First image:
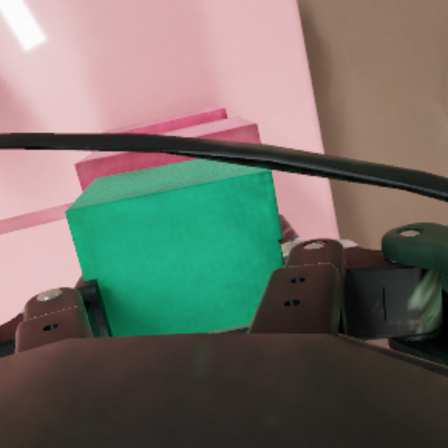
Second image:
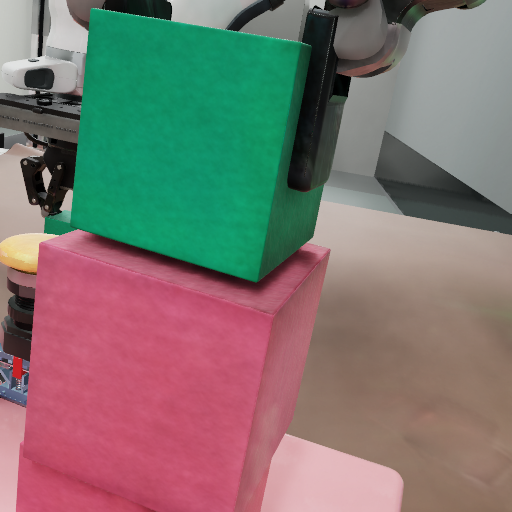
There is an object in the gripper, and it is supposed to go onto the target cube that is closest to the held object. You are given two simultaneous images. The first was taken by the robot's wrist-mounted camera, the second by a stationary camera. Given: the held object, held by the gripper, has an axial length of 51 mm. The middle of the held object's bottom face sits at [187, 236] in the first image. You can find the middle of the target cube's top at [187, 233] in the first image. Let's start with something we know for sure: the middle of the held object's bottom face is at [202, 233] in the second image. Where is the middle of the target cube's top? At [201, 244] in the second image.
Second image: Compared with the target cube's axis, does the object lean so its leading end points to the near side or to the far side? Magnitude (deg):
0°

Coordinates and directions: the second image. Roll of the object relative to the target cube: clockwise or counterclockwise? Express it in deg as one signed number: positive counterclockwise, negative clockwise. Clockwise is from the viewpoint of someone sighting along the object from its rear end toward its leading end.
-2

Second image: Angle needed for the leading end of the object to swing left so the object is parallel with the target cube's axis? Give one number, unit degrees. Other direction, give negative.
-1

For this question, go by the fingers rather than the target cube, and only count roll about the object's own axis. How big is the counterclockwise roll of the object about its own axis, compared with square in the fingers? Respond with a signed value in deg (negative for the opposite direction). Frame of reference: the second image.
-1
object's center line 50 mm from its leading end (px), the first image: [190, 287]
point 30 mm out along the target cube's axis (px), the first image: [188, 259]
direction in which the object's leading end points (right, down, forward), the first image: [-0.09, -0.29, 0.95]
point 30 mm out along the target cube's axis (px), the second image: [217, 133]
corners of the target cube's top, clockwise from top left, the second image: [33, 242], [155, 201], [332, 246], [274, 312]
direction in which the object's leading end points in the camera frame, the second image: [-0.17, 0.93, 0.31]
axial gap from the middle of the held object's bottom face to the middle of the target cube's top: 3.3 mm
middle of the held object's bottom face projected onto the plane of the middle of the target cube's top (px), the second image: [201, 244]
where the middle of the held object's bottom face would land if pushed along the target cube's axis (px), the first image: [187, 233]
